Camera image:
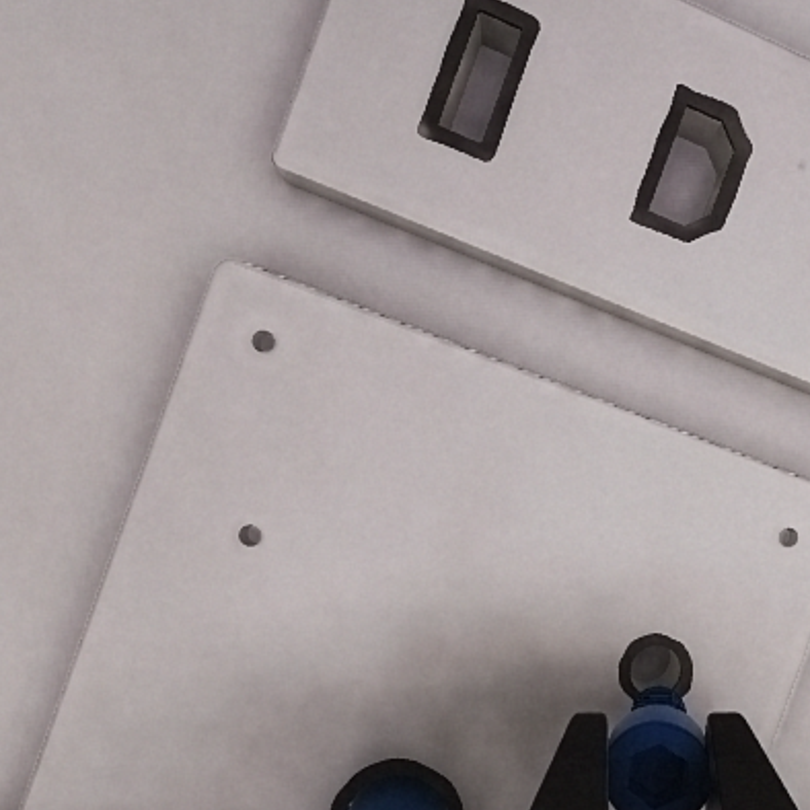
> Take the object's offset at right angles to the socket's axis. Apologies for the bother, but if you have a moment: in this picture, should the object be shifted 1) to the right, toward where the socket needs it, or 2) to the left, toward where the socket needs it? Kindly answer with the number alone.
1

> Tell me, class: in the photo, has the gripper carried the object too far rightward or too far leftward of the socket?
It has carried it too far leftward.

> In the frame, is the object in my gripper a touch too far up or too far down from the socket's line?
down

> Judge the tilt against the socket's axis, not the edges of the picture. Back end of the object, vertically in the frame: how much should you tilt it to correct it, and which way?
2°, down

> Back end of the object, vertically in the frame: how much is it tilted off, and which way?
2°, up

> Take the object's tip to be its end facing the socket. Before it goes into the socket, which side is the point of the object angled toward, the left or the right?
It's angled toward the right.

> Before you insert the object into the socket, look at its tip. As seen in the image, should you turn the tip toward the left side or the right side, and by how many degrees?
The left side, 11 degrees

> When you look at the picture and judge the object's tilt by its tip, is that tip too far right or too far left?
The tip is too far right.
